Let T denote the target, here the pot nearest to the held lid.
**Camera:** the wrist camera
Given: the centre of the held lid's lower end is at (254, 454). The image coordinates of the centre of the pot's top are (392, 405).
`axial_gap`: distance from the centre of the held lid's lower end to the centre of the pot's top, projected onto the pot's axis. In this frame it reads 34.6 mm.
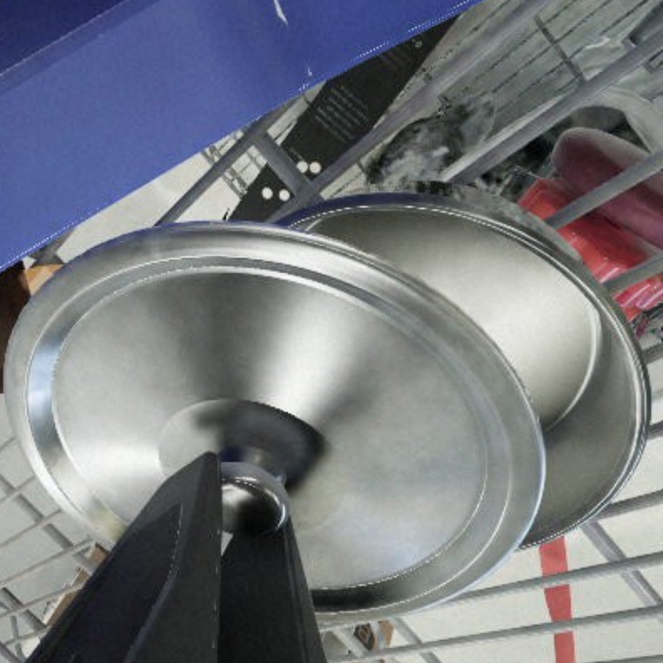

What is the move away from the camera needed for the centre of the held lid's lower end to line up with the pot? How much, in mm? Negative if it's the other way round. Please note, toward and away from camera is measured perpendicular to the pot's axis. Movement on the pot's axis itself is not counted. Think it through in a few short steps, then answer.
Leading end at (254, 454), pot at (392, 405)
Gap along the axis ≈ 34.6 mm
Pushed straight on, it lands at (311, 355)
Its miss has a component of 12.0 px closer to the camera
Scale that way ≈ 3.38 px/mm
Offset = 12.0 / 3.38 = 3.6 mm
Final answer: 3.6
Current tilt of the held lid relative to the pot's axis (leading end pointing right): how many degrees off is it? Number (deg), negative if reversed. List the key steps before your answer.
Leading end at (254, 454)
10 mm back along its center line: (242, 494)
If it were straight, that would be at (233, 490)
The difference has a component of 9.8 px right
At about 5.63 px/mm, that's 9.8 / 5.63 = 1.7 mm
Its rear end leans asin(1.7 / 10) = 10° that way, so its leading end points left
Final answer: -10
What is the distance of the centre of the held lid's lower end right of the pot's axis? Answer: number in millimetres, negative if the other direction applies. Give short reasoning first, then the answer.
Leading end at (254, 454), pot at (392, 405)
Gap along the axis ≈ 34.6 mm
Pushed straight on, it lands at (311, 355)
Its miss has a component of 94.4 px left
Scale that way ≈ 4.43 px/mm
Offset = 94.4 / 4.43 = 21.3 mm
Final answer: -21.3
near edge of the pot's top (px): (494, 215)
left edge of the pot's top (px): (199, 317)
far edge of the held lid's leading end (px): (212, 570)
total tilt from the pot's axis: 10°
